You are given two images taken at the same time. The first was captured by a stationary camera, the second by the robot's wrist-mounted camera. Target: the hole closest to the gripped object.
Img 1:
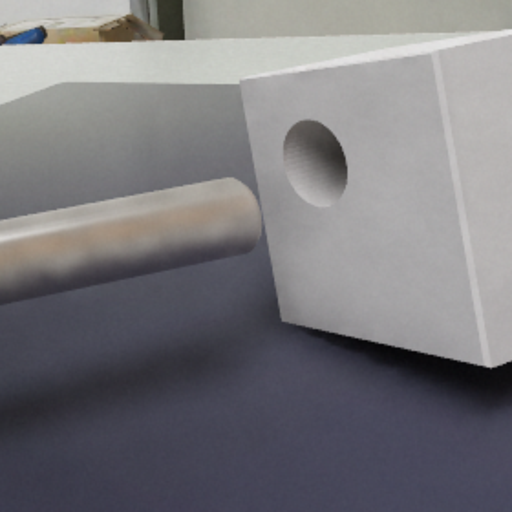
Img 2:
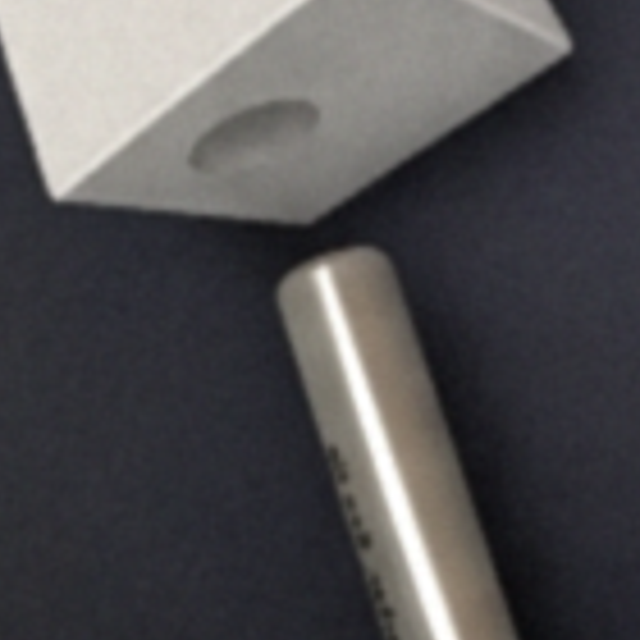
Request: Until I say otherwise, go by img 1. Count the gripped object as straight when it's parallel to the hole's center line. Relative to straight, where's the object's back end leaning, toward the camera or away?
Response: It's leaning away from the camera.
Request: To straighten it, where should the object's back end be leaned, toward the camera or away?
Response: It should be leaned toward the camera.
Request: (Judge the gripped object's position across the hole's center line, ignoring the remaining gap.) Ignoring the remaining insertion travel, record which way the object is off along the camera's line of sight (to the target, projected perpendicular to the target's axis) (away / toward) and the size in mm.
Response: Away, 1.6 mm
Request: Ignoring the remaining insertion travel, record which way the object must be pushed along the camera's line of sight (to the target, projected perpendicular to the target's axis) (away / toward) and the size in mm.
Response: Toward, 1.6 mm
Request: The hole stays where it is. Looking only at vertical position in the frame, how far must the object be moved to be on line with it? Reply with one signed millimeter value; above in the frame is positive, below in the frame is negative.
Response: +4.5 mm
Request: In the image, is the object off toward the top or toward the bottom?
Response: Bottom
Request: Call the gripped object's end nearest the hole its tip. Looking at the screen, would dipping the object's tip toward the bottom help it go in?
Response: No
